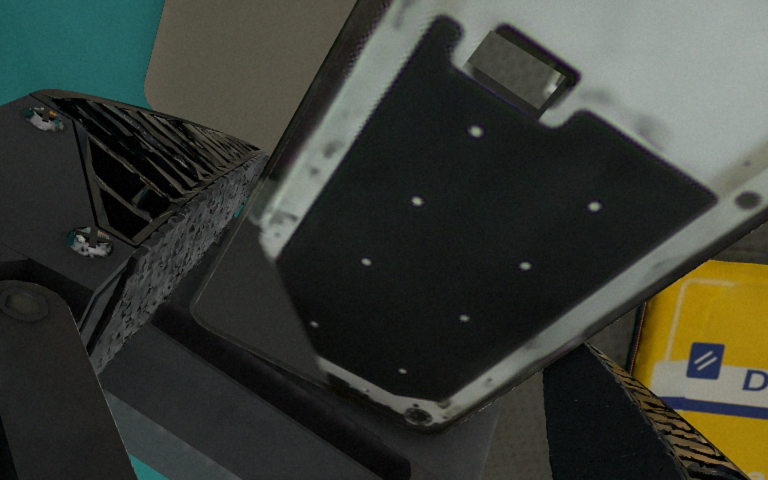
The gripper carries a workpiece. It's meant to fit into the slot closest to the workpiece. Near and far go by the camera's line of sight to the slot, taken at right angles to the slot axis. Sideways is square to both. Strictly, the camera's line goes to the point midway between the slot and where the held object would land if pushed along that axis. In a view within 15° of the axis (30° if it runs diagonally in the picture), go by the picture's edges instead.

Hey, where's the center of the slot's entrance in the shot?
[285, 395]

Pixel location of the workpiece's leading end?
[313, 376]

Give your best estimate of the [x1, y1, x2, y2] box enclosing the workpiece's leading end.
[195, 316, 420, 434]

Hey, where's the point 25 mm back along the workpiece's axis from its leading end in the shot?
[354, 334]

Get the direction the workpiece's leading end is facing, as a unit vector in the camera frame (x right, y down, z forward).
[-0.48, 0.56, 0.68]

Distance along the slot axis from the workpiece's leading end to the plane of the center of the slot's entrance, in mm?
2.0 mm

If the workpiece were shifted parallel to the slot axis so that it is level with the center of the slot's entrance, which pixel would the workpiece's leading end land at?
[310, 379]

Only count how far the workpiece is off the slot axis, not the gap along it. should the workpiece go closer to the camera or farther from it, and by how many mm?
closer to the camera, 9.0 mm

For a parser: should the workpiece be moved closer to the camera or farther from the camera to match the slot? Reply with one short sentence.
It should be moved closer to the camera.

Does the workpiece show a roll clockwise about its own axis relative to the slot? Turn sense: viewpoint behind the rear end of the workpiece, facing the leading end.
No

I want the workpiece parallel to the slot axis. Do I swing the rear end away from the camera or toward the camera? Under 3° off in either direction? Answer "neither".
neither

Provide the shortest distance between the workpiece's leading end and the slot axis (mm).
9.2
